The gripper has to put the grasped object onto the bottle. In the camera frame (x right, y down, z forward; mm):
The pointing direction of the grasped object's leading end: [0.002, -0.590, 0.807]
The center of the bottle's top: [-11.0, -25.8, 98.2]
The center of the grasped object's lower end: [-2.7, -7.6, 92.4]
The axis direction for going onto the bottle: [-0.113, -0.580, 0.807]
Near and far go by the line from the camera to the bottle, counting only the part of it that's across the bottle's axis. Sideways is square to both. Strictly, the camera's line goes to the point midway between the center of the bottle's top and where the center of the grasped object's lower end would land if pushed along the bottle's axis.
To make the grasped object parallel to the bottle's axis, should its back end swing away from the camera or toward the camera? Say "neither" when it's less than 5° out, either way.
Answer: neither

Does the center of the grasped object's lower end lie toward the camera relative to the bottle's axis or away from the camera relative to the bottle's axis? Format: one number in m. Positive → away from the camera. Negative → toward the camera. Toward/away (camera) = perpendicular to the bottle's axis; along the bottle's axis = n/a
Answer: 0.012

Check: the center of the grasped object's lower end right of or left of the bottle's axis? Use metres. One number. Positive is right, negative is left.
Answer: 0.006

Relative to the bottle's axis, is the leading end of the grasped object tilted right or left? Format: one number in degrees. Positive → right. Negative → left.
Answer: 7
